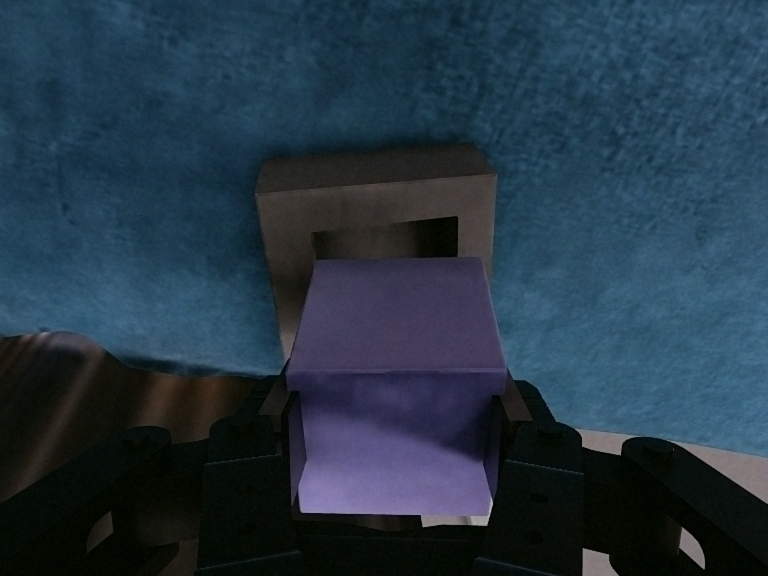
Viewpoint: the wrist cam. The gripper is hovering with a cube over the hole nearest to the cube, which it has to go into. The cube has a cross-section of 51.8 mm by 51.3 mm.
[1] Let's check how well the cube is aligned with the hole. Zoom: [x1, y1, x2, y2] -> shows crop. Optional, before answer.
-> [140, 116, 600, 576]
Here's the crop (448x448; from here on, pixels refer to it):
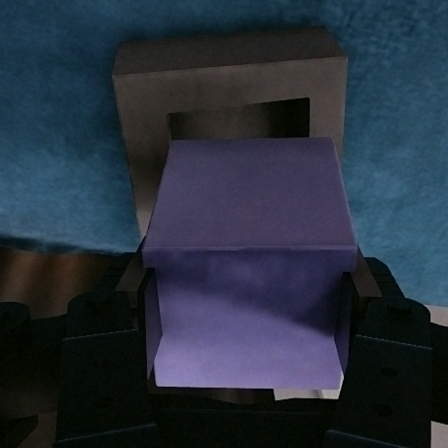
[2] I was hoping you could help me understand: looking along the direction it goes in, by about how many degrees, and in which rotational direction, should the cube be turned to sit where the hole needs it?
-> 2° counterclockwise
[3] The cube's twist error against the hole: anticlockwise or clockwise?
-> The twist error is clockwise.
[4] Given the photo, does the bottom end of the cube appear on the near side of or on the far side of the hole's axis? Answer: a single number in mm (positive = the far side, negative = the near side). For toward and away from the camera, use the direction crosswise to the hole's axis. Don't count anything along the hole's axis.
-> -6
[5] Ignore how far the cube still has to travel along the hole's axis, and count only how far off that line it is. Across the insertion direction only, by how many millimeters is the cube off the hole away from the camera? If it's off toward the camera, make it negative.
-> -6 mm
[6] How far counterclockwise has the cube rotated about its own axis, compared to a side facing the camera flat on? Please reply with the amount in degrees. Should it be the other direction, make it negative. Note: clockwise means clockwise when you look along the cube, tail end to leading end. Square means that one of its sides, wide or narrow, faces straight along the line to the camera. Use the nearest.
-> 2
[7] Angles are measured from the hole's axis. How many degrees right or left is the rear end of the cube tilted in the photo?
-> 8° left.
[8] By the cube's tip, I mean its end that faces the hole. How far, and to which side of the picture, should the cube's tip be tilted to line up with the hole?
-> 8° to the left
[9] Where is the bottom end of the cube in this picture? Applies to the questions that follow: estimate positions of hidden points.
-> (250, 203)
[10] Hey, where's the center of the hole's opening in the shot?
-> (239, 167)
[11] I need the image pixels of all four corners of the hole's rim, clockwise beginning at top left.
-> (162, 110), (310, 97), (307, 217), (177, 230)
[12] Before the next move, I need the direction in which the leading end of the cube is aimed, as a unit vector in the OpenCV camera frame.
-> [0.04, -0.53, 0.84]
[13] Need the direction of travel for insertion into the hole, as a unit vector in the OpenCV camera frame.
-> [-0.10, -0.52, 0.85]
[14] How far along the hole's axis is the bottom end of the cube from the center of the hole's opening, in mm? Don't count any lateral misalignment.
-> 33 mm
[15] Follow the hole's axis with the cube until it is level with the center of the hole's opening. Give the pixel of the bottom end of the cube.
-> (239, 154)
